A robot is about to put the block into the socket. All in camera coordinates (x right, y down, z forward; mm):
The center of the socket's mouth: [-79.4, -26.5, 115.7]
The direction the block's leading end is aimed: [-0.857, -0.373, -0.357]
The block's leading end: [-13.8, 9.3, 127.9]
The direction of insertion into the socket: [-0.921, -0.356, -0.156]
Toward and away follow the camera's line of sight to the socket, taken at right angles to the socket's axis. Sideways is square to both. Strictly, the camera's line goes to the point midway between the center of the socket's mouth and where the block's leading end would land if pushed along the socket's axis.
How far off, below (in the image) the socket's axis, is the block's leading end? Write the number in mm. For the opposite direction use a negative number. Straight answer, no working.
9.7
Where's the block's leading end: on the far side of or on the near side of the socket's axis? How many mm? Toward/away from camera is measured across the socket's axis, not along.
far side, 1.1 mm
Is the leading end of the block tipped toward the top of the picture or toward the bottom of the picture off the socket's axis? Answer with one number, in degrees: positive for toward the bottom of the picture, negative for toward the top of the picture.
-1
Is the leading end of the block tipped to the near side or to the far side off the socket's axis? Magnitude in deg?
near side, 12°
